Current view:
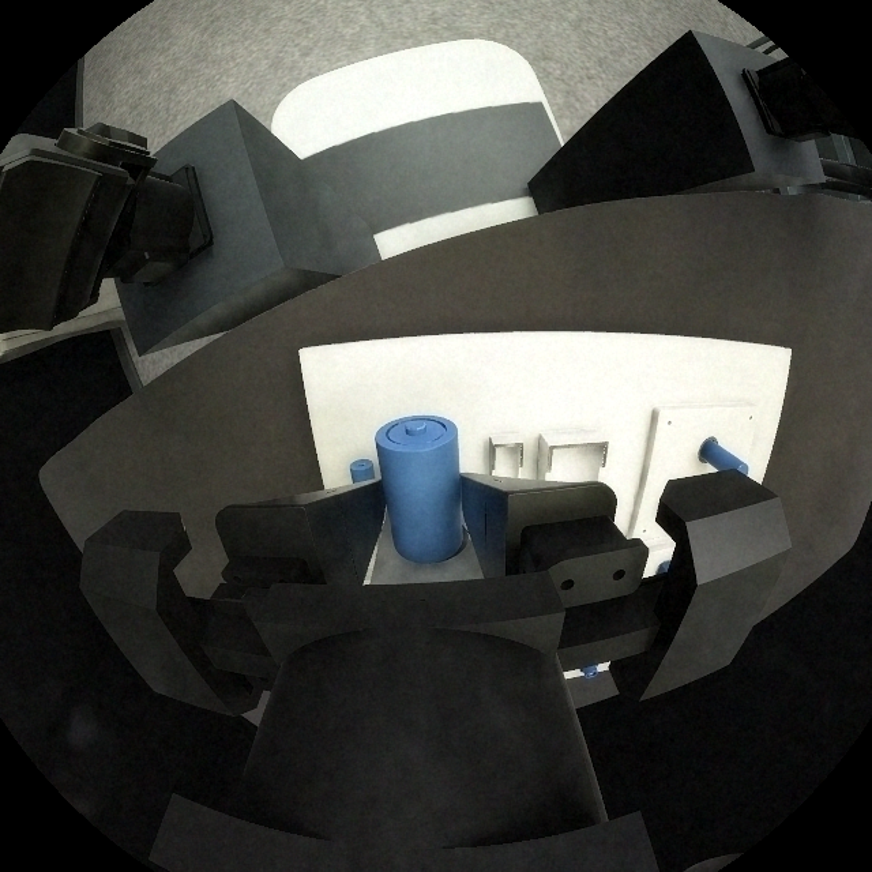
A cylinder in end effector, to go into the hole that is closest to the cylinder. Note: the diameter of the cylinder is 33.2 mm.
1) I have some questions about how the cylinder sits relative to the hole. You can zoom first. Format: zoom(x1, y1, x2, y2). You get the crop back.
zoom(260, 360, 540, 640)
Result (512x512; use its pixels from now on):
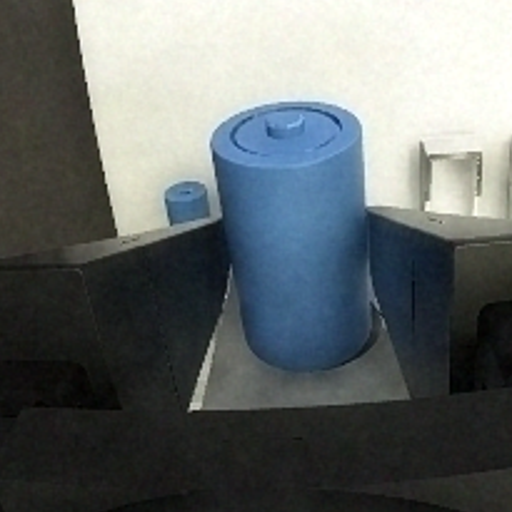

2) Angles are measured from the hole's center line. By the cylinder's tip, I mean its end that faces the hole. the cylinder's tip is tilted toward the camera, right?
no

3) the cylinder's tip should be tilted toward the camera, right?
yes

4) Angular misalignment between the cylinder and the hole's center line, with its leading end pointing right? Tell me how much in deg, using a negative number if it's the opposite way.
-1

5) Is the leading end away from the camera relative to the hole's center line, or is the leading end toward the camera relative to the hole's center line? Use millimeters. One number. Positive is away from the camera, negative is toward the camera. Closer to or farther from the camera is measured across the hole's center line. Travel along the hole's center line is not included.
-3
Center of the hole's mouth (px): [313, 325]
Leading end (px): [307, 328]
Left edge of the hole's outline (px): [245, 333]
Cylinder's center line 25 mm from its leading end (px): [299, 253]
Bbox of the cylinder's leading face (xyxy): [245, 289, 371, 374]
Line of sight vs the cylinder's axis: 48°
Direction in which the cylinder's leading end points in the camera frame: [0.07, 0.90, 0.44]
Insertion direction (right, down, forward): [0.09, 0.92, 0.38]
